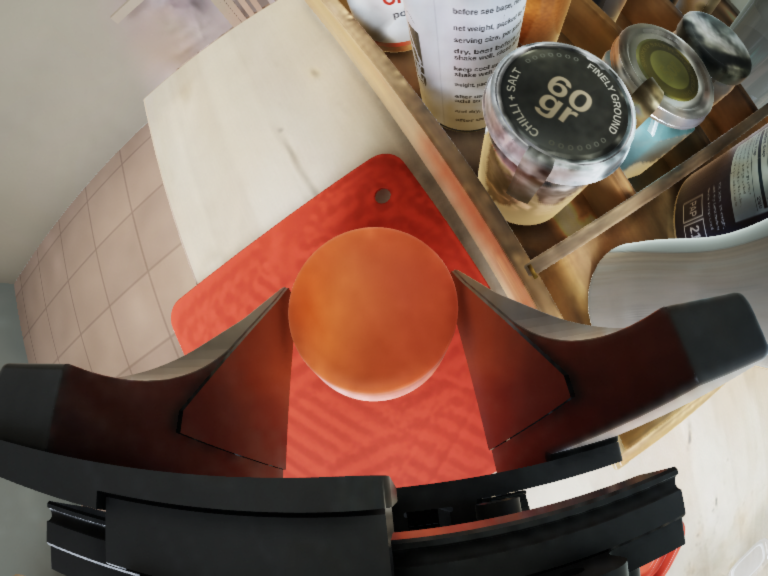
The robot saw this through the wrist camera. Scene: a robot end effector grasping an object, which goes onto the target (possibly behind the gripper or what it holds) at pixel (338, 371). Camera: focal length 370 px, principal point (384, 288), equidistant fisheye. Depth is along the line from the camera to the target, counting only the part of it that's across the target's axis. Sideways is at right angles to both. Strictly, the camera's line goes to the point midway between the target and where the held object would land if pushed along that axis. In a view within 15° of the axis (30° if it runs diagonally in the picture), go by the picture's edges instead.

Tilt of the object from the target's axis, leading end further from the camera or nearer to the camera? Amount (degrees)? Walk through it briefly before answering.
Leading end at (374, 324)
30 mm back along its center line: (368, 311)
If it were straight, that would be at (359, 327)
The difference has a component of 13.4 px nearer to the camera
At about 2.4 px/mm, that's 13.4 / 2.4 = 5.6 mm
Its rear end leans asin(5.6 / 30) = 11° that way, so its leading end points further from the camera
=> Further, 11°
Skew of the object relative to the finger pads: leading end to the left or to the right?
Right
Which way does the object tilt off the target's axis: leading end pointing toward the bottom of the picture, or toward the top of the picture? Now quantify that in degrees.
Down, 9°
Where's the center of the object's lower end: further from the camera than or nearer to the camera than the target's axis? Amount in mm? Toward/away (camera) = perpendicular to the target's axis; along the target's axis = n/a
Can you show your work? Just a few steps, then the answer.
Leading end at (374, 324), target at (338, 371)
Gap along the axis ≈ 18.6 mm
Pushed straight on, it lands at (381, 323)
Its miss has a component of 57.0 px nearer to the camera
Scale that way ≈ 1.78 px/mm
Offset = 57.0 / 1.78 = 32.0 mm
=> Nearer, 32.0 mm
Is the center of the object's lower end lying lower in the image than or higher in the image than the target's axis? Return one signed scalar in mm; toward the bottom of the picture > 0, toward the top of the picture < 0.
-16.0
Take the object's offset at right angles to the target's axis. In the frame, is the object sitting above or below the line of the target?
Above
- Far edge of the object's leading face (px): (303, 349)
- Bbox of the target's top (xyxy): [164, 143, 571, 554]
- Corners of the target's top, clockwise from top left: (164, 310), (393, 143), (571, 428), (300, 554)
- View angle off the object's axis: 12°
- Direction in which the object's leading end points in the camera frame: [0.06, 0.28, 0.96]
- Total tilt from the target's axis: 14°
